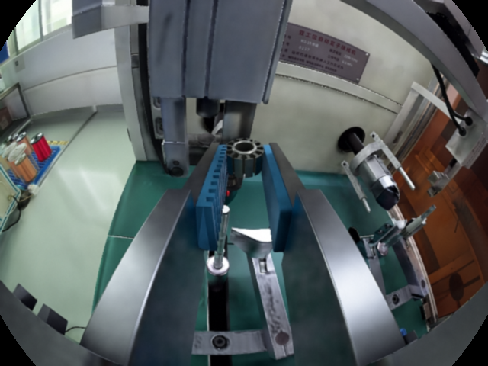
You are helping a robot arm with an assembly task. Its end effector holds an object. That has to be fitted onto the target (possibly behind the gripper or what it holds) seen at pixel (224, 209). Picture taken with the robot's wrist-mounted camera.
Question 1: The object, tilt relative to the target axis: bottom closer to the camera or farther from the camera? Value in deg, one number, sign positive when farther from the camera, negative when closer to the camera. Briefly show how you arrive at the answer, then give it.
If it were straight, the object would be seen about 48° from end-on
It's seen about 52° from end-on
Its tail end leans 52 - 48 = 4° farther from the camera, so its bottom points closer to the camera
=> -4

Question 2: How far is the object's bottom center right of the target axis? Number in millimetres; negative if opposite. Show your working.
Bottom at (244, 167), target at (224, 209)
Gap along the axis ≈ 40.8 mm
Pushed straight on, it lands at (234, 214)
Its miss has a component of 10.3 px right
Scale that way ≈ 1.59 px/mm
Offset = 10.3 / 1.59 = 6.5 mm
=> 6.5

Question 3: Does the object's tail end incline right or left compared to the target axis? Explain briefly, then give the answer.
Bottom at (244, 167)
10 mm back along its center line: (244, 148)
If it were straight, that would be at (247, 150)
The difference has a component of 3.6 px left
At about 2.32 px/mm, that's 3.6 / 2.32 = 1.6 mm
Its tail end leans asin(1.6 / 10) = 9° that way, so its bottom points right
=> Left

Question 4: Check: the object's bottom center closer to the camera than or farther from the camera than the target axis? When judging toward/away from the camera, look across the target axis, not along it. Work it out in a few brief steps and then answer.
Bottom at (244, 167), target at (224, 209)
Gap along the axis ≈ 40.8 mm
Pushed straight on, it lands at (234, 214)
Its miss has a component of 3.8 px closer to the camera
Scale that way ≈ 1.31 px/mm
Offset = 3.8 / 1.31 = 2.9 mm
=> Closer

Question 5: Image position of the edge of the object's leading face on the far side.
(245, 156)

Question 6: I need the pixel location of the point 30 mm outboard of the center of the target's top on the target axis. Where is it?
(229, 176)

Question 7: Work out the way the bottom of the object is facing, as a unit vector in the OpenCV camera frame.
[0.00, 0.73, 0.68]

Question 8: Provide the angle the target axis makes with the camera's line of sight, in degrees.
34°

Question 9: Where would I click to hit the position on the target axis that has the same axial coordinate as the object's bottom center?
(231, 160)

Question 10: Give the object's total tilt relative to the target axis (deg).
10°
